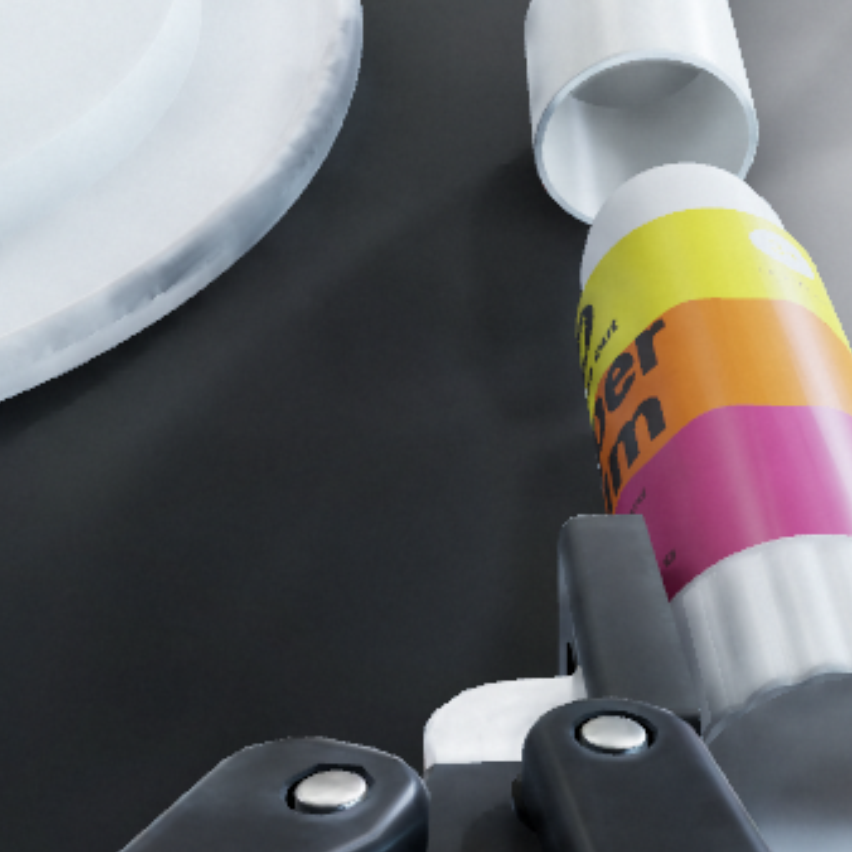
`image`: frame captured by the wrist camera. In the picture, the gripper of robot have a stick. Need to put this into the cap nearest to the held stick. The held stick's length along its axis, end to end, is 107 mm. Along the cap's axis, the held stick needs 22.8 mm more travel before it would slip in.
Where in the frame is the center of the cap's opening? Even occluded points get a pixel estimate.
(645, 145)
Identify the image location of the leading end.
(679, 249)
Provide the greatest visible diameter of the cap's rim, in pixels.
209 px
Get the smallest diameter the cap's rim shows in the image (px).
167 px
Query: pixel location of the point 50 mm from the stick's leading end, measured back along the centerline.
(738, 449)
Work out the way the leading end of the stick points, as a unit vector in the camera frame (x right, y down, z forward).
[-0.01, -0.51, 0.86]
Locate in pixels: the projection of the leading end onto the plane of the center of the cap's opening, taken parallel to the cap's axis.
(660, 142)
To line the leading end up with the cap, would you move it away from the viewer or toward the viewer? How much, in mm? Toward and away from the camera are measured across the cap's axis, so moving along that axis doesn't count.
Away, 0.1 mm
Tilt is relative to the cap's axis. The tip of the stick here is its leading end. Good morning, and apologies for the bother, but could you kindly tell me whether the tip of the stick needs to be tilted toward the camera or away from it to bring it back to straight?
Toward
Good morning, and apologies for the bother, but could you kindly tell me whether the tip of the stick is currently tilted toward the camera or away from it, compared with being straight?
Away
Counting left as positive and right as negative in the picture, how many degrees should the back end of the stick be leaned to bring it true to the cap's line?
2.8°
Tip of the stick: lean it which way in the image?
Right
